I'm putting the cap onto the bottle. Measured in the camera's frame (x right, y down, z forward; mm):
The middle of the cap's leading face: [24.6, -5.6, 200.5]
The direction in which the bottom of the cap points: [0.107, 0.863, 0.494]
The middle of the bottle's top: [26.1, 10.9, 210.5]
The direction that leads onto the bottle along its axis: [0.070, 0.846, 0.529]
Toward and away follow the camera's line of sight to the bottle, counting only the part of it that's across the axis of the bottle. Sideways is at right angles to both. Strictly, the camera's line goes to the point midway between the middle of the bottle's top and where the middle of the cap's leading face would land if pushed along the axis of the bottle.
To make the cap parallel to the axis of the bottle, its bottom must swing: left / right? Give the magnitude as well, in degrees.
2 deg left
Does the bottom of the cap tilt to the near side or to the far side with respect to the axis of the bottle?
Near side
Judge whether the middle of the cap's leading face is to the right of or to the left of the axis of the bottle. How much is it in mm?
0.2 mm left
